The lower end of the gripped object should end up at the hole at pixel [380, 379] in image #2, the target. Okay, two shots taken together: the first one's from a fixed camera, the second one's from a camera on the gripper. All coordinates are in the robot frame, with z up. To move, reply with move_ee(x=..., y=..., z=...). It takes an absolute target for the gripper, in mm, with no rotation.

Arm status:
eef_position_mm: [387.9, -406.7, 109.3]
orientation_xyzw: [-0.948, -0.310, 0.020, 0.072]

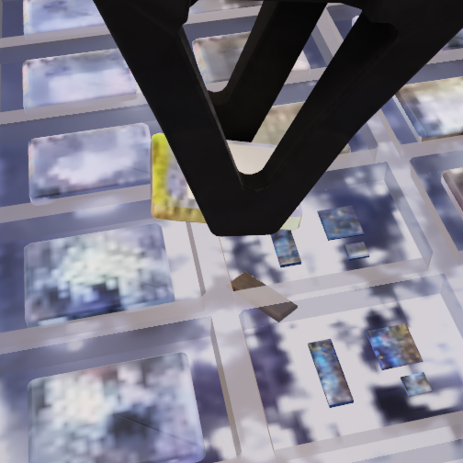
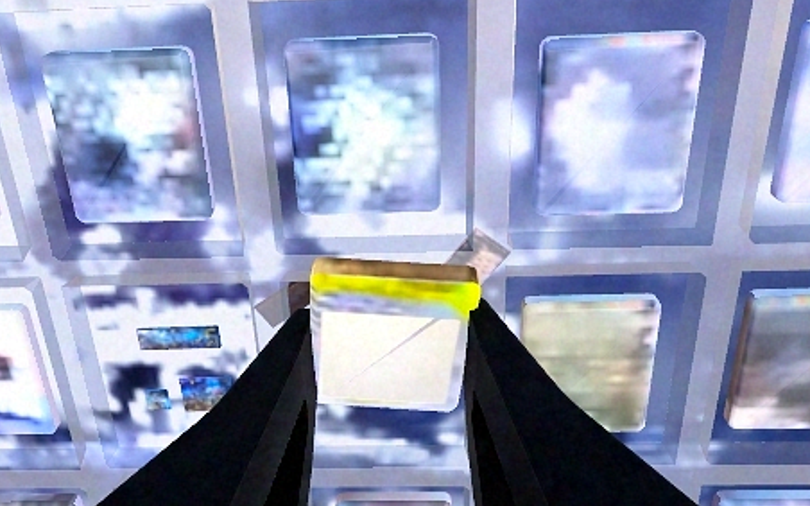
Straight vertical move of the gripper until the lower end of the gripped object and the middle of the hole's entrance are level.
move_ee(x=387.9, y=-406.7, z=97.6)
